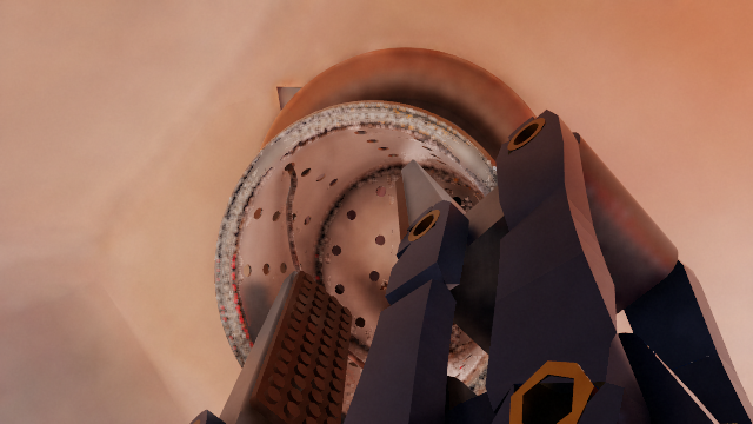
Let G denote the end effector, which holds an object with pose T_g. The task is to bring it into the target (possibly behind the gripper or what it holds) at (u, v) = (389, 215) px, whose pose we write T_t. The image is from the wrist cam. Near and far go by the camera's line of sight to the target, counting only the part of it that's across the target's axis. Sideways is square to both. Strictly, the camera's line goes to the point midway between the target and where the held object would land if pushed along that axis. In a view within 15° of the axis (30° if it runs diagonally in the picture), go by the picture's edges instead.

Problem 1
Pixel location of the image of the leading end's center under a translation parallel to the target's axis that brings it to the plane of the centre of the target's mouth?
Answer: (419, 256)
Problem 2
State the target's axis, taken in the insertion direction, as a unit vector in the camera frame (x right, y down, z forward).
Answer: [0.32, -0.05, 0.95]
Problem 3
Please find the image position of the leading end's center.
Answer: (407, 263)
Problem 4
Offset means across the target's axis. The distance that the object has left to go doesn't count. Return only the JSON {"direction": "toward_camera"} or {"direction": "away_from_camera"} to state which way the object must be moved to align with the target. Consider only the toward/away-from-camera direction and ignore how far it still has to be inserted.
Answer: {"direction": "away_from_camera"}
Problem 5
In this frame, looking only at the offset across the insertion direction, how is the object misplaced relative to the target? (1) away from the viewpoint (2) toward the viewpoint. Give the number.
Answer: 2
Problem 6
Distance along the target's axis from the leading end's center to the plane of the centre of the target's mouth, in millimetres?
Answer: 15.2 mm
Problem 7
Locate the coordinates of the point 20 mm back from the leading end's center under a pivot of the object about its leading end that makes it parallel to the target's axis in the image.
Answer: (388, 275)
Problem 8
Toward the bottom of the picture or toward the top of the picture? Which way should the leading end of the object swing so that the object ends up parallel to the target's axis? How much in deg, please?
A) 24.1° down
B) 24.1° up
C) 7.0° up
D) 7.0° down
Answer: C
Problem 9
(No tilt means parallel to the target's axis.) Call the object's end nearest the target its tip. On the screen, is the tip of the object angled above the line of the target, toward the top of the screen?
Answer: No
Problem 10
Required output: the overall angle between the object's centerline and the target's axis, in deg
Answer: 7.1
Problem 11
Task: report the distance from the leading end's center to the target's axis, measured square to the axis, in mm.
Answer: 17.1
